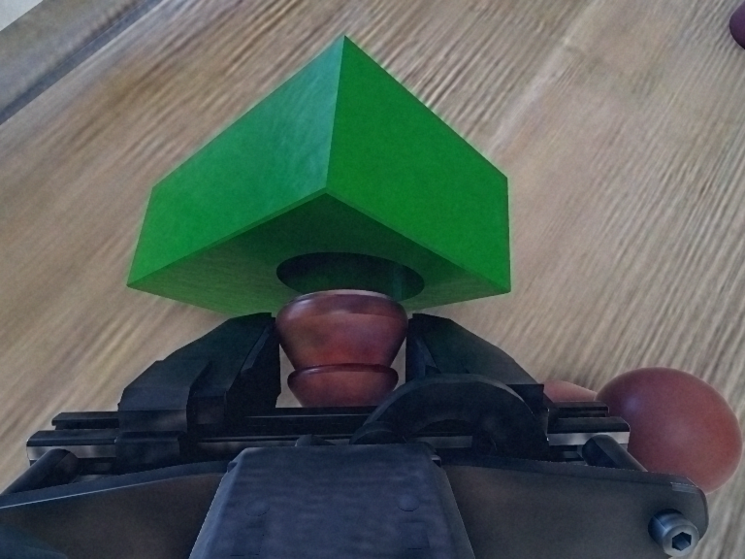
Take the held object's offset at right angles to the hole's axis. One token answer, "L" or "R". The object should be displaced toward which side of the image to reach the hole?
R
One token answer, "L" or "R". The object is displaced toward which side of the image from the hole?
L
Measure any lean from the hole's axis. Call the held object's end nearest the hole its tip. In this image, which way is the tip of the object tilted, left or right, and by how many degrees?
Left, 7 degrees
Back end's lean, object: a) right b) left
a
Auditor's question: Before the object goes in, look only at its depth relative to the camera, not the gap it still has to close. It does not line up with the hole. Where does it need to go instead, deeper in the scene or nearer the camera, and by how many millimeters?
Nearer the camera, 8 mm
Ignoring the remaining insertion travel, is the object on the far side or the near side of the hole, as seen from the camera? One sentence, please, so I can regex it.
It is on the far side.
